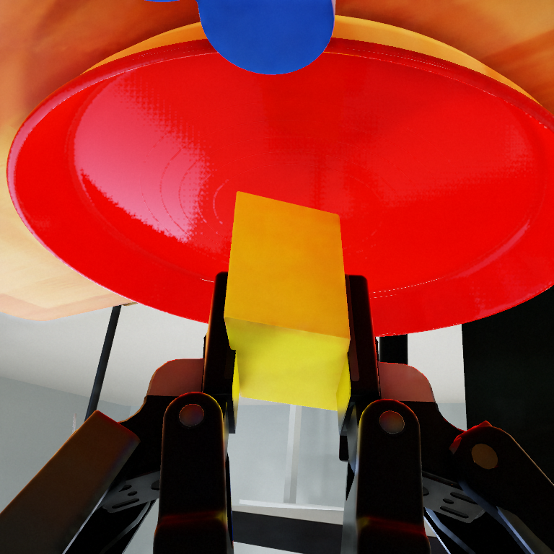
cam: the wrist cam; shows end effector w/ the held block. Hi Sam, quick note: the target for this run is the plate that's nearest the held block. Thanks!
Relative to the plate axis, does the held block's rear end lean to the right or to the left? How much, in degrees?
Right, 4 deg
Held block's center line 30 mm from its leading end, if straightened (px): (281, 350)
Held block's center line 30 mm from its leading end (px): (290, 338)
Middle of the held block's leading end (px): (290, 250)

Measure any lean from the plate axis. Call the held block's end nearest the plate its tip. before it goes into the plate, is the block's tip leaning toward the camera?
no

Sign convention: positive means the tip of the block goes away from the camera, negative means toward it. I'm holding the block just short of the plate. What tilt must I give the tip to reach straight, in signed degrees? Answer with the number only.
-15
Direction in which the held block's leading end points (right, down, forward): [0.02, -0.78, 0.63]

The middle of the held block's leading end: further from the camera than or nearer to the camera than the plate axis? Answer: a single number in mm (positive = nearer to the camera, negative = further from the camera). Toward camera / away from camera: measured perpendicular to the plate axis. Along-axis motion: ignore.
+25.4

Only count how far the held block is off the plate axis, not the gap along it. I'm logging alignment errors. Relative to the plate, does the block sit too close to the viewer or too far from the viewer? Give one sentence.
It sits too close to the viewer.

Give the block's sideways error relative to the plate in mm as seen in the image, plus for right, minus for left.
-1.7 mm

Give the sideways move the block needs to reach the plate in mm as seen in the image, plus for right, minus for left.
+1.7 mm
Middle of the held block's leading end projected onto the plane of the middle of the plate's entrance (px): (292, 224)
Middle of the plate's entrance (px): (294, 261)
